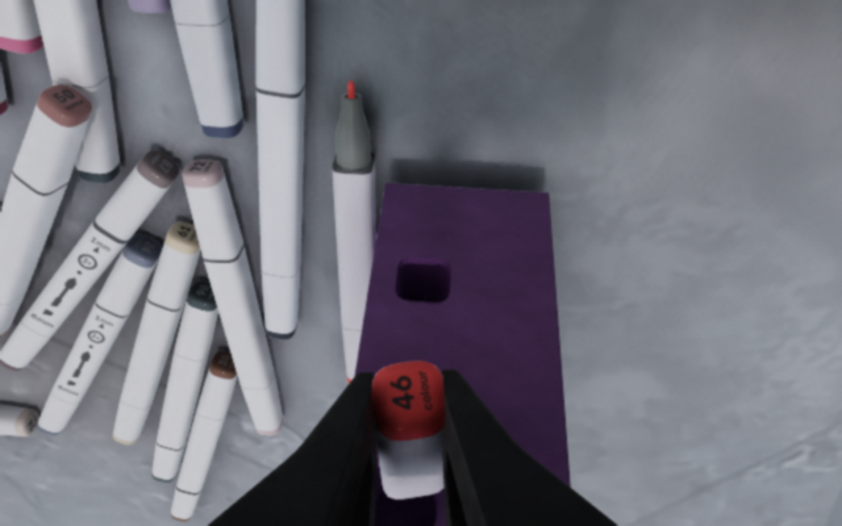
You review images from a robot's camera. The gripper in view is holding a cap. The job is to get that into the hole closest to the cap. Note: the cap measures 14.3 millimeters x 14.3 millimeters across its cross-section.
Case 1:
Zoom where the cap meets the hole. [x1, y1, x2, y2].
[320, 316, 530, 526]
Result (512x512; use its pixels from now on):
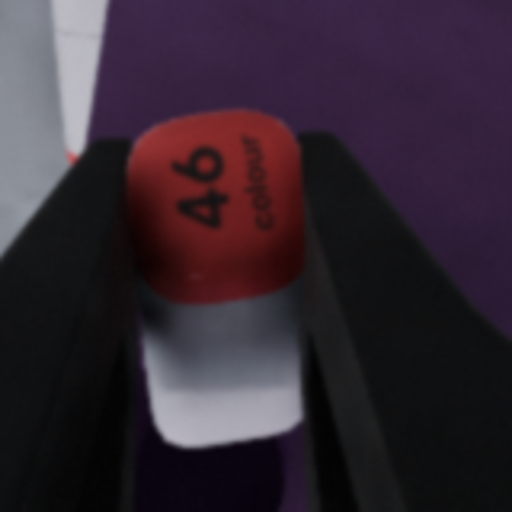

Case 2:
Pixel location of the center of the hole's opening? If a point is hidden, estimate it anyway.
(204, 438)

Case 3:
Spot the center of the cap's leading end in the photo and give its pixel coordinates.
(224, 362)

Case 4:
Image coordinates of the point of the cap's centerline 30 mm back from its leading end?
(219, 229)

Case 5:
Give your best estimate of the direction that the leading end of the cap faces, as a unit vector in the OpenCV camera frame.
[0.00, 0.60, 0.80]

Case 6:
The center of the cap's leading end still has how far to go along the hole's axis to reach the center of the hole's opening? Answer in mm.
14.1 mm

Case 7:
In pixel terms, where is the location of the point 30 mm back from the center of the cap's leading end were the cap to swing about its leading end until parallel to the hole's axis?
(223, 225)

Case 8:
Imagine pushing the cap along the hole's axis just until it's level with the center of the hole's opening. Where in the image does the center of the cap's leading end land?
(225, 411)

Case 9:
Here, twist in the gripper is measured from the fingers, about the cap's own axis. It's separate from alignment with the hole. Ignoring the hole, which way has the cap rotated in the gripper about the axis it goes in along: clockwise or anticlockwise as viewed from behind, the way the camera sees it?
anticlockwise

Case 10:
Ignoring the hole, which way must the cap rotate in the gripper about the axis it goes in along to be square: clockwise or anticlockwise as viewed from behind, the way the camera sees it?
clockwise

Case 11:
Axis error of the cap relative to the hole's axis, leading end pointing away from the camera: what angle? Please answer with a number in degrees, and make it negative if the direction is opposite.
0.6

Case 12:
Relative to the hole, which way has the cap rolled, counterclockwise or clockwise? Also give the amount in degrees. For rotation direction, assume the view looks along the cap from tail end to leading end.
Counterclockwise, 13.1°

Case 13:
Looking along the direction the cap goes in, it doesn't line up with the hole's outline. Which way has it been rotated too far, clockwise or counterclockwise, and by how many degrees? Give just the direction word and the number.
counterclockwise 13.1

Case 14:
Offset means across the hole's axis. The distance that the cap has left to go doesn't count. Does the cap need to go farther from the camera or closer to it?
Closer to the camera, by 2.5 mm.

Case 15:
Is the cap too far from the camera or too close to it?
Too far from the camera, by 2.5 mm.
